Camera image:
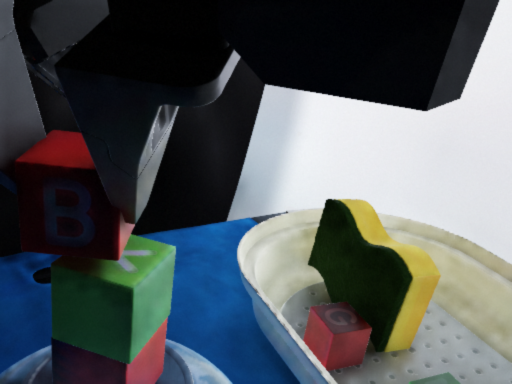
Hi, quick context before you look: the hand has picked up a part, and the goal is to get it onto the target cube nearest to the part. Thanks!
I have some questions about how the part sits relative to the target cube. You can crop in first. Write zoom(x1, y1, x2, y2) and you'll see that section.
zoom(0, 50, 250, 300)
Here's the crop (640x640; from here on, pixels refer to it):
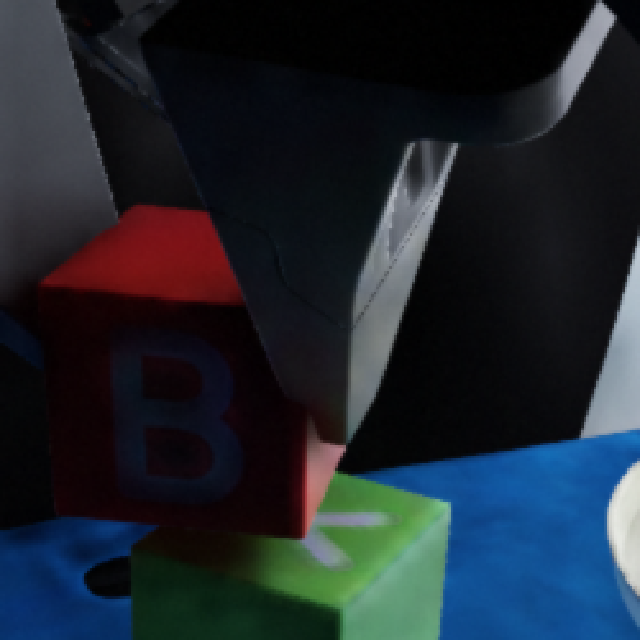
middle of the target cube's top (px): (300, 521)
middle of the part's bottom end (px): (217, 469)
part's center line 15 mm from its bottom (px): (216, 364)
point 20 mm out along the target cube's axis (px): (306, 380)
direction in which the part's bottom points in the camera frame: [-0.13, 0.90, 0.41]
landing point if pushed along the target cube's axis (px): (217, 501)
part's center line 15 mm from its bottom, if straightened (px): (218, 362)
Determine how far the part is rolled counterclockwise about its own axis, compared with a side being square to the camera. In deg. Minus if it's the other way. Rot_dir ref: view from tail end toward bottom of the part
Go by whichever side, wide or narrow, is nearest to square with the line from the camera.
-17
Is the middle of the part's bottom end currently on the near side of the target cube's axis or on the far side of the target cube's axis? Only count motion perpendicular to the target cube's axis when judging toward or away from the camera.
far side
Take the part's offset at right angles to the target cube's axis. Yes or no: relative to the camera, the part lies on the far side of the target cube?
Yes
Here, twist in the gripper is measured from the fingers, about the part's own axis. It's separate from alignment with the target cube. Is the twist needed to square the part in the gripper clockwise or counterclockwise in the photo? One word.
clockwise
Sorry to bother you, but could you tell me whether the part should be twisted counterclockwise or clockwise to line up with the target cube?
Clockwise
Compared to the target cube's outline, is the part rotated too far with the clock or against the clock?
against
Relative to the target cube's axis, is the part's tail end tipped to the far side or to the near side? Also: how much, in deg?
2° to the near side
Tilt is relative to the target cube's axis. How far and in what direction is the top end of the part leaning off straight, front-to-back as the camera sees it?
2° toward the camera
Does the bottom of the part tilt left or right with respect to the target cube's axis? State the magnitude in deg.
1° right
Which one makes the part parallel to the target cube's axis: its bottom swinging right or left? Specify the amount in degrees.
1° left
